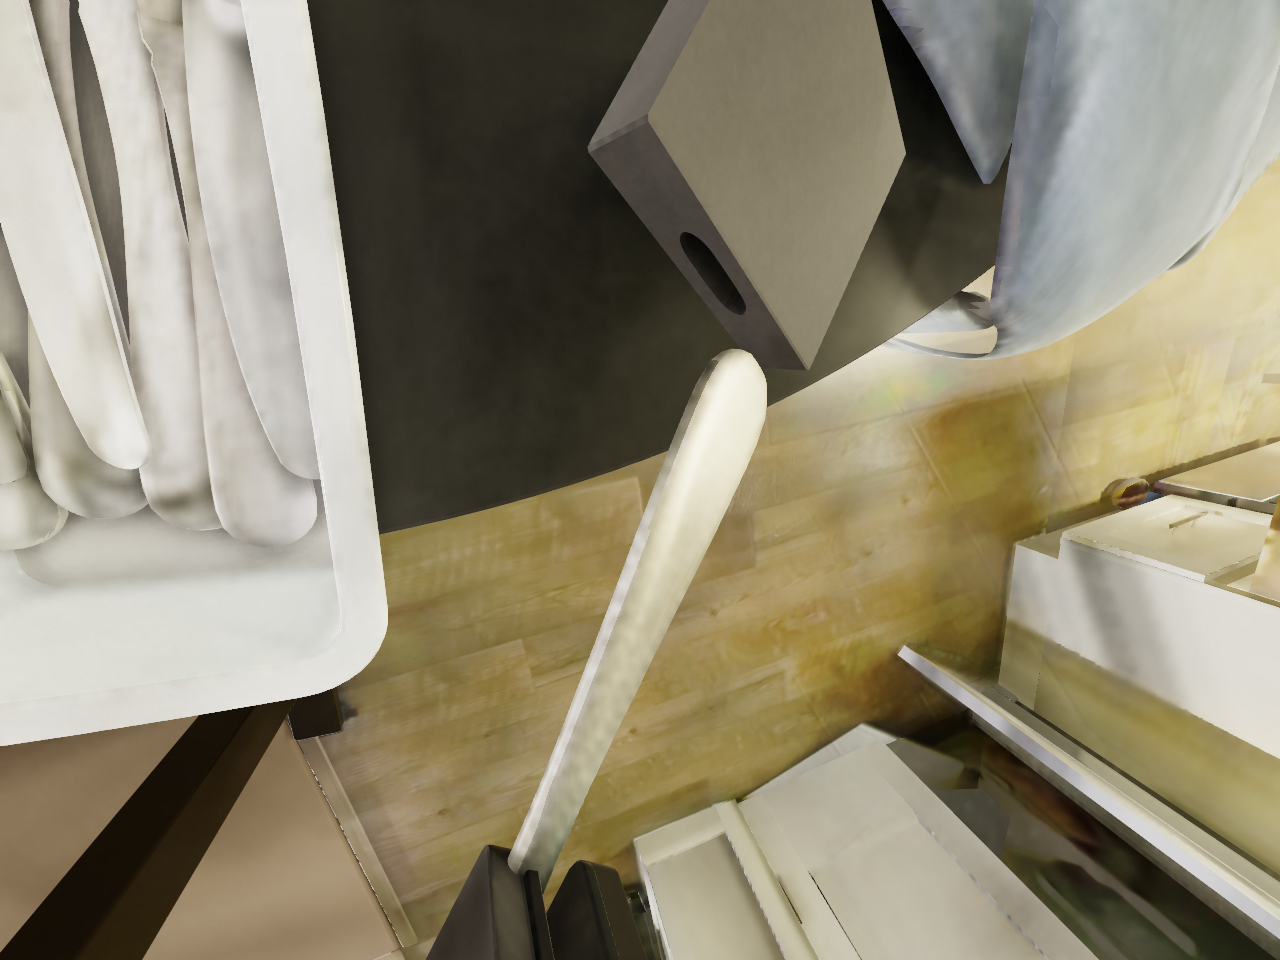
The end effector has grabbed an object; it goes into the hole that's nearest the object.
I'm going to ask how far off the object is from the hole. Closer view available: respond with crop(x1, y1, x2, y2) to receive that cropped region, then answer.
crop(540, 220, 1110, 790)
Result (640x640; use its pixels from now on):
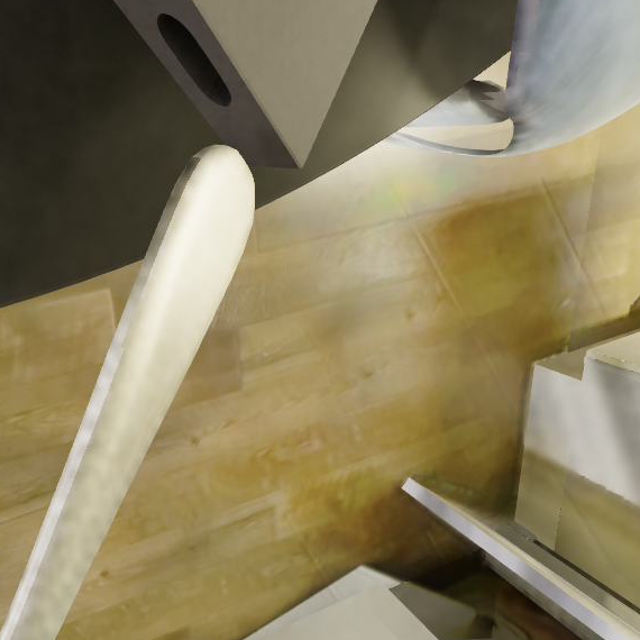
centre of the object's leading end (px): [239, 158]
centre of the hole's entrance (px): [196, 64]
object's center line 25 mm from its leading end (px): [181, 289]
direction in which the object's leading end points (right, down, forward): [0.42, -0.88, 0.22]
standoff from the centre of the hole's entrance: 1.07 cm
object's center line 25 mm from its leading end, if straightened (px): [177, 291]
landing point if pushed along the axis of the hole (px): [264, 103]

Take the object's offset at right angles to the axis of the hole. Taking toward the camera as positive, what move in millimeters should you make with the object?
2.1 mm

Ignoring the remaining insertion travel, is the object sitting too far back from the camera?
Yes.

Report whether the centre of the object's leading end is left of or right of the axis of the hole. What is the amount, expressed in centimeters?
1.32 cm right

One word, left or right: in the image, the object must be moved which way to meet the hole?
left

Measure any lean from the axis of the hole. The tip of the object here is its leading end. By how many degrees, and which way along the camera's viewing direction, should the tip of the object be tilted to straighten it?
6° toward the camera

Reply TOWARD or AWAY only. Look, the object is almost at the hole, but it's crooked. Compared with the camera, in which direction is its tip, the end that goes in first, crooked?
AWAY

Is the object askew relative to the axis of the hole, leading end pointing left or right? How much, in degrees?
0°

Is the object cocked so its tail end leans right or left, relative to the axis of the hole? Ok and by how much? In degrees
0°
